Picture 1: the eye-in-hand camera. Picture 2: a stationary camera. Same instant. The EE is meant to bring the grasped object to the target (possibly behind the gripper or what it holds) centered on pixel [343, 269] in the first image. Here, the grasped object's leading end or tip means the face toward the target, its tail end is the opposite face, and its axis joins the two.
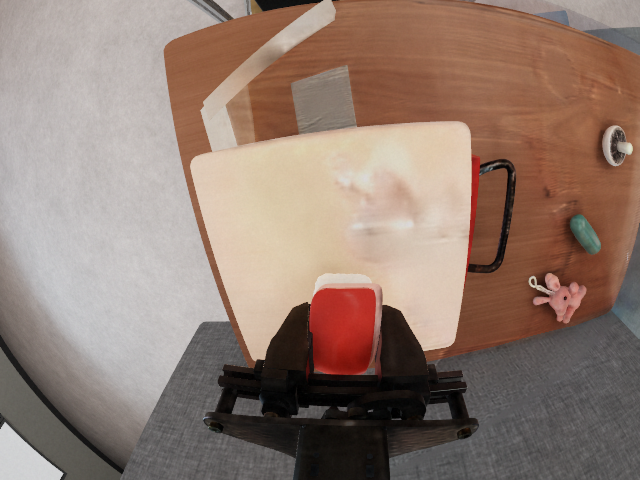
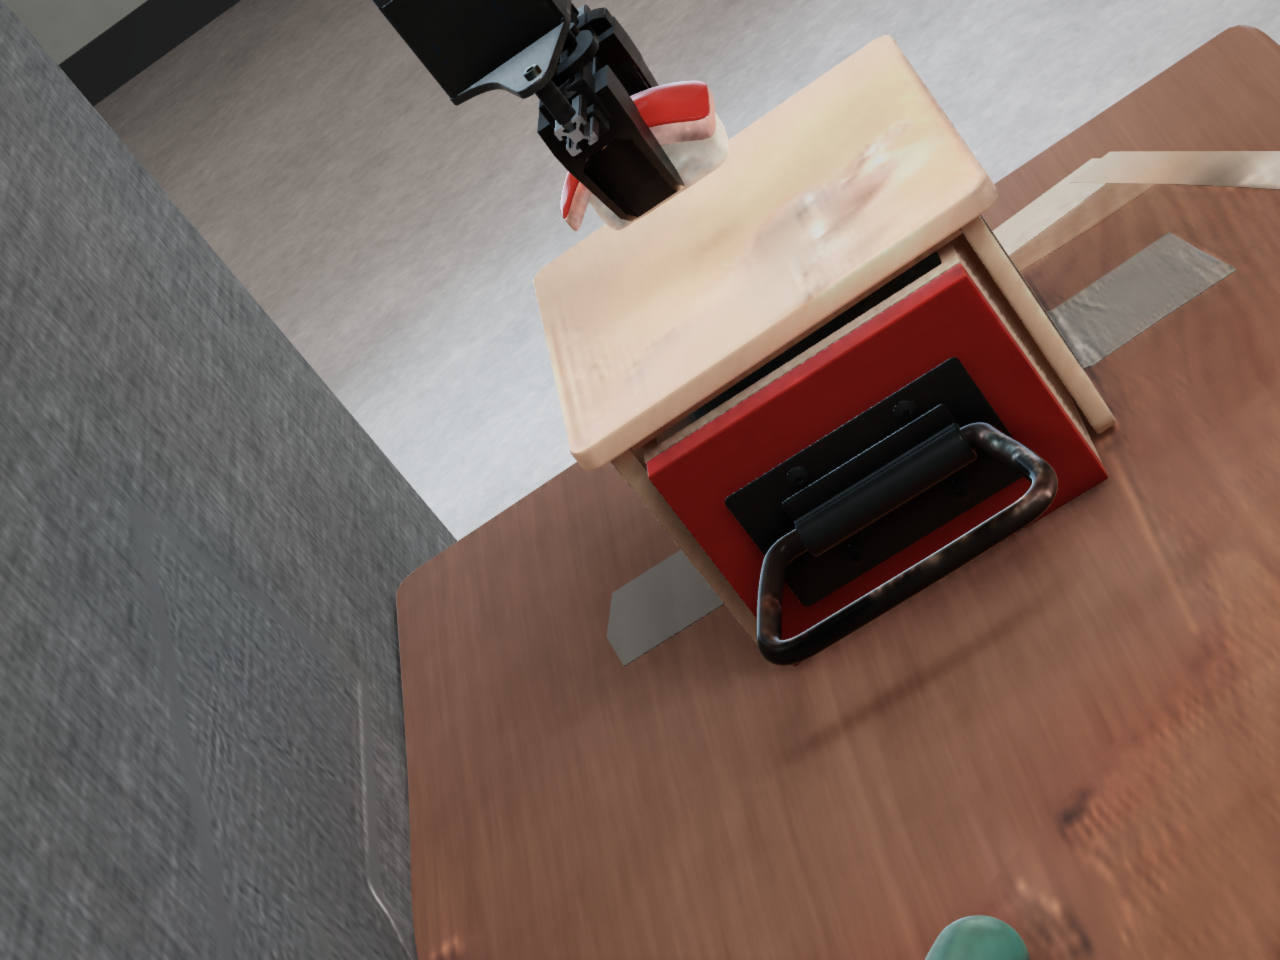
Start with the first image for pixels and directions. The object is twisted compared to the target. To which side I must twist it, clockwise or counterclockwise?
Counterclockwise
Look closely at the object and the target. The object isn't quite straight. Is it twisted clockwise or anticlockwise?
clockwise
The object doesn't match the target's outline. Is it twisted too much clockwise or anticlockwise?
clockwise
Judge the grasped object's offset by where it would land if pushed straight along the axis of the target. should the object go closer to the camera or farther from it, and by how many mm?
closer to the camera, 9 mm
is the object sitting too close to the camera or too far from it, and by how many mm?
too far from the camera, 9 mm
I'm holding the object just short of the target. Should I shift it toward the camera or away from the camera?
I should shift it toward the camera.
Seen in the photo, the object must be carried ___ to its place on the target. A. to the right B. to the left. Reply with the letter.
A
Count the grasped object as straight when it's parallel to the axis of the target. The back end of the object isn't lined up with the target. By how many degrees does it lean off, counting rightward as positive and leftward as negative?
-2°
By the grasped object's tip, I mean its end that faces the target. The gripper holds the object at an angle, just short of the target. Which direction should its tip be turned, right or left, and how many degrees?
Left, 2 degrees
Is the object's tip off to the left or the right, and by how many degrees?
The right, 2°
